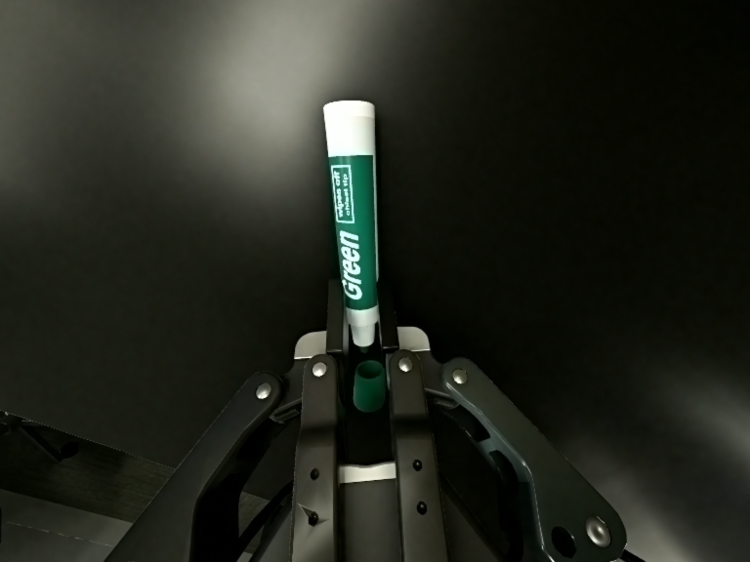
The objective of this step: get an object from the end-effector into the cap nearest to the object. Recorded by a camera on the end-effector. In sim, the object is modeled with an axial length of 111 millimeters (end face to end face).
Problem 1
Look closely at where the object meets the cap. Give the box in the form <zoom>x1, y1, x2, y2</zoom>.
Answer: <zoom>300, 270, 420, 390</zoom>
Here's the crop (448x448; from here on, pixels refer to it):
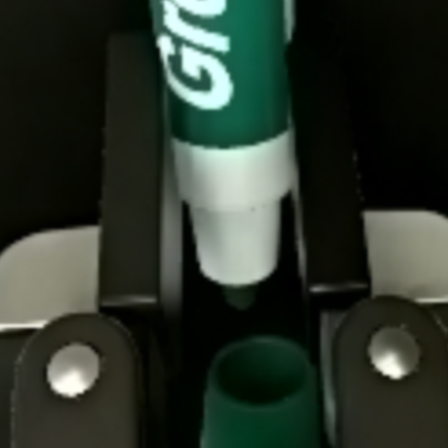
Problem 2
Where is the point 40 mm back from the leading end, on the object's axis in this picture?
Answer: [225, 50]
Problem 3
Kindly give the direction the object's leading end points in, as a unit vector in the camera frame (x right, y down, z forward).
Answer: [0.04, 0.91, 0.40]
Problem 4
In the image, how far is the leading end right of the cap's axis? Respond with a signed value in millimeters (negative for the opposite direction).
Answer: -2.7
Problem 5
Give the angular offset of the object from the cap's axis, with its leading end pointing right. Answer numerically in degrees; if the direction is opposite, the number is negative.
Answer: 1
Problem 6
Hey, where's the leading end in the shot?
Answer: [241, 302]
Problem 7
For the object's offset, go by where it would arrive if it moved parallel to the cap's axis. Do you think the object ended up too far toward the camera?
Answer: No
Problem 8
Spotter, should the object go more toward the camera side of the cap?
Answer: Yes
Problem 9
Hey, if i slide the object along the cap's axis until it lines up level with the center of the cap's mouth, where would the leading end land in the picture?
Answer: [244, 361]
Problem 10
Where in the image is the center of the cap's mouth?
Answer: [262, 370]
